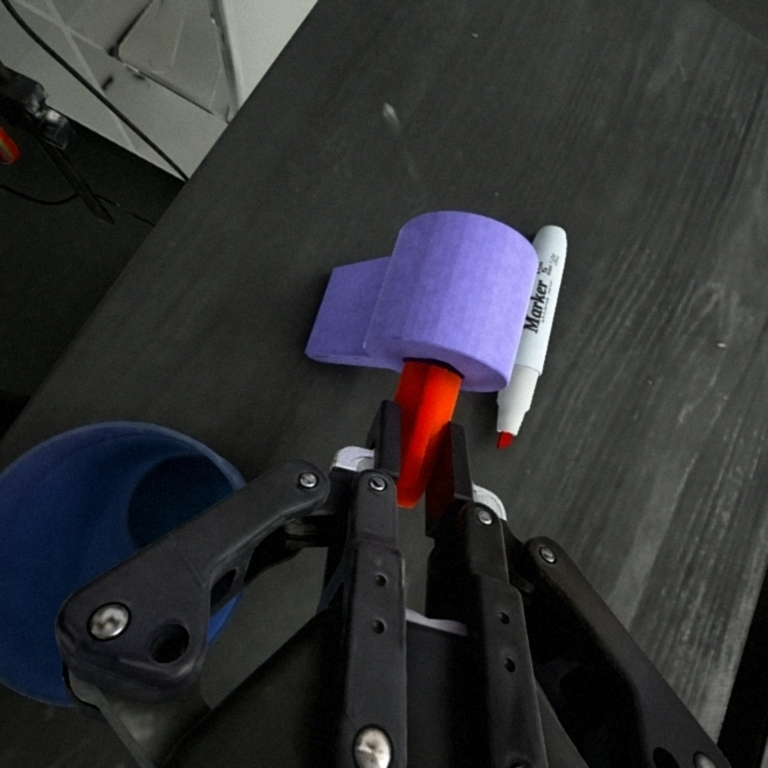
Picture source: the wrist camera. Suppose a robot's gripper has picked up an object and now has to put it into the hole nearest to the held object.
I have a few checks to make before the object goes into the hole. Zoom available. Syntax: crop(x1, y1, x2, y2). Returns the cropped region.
crop(290, 320, 510, 540)
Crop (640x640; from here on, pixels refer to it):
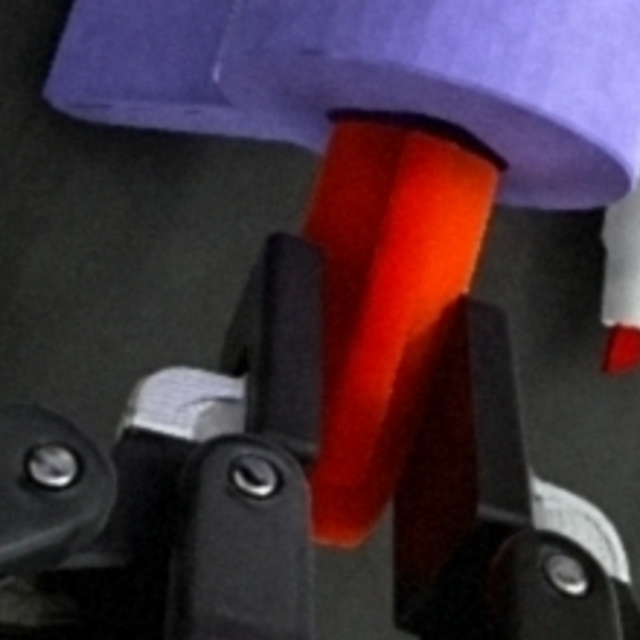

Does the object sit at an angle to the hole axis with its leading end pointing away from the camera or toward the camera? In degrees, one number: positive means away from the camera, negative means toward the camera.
2

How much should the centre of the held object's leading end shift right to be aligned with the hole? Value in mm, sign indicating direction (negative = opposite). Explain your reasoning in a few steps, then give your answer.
Leading end at (417, 147), hole at (418, 139)
Gap along the axis ≈ 0.7 mm
Pushed straight in, it lands at (418, 143)
Its miss has a component of 1.7 px right
Scale that way ≈ 7.65 px/mm
Offset = 1.7 / 7.65 = 0.2 mm
Answer: -0.2

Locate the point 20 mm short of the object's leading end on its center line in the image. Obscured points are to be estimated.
(376, 292)

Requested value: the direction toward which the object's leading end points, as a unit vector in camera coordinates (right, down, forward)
[0.29, -0.93, 0.22]

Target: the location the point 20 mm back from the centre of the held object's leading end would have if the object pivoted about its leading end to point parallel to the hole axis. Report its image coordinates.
(376, 292)
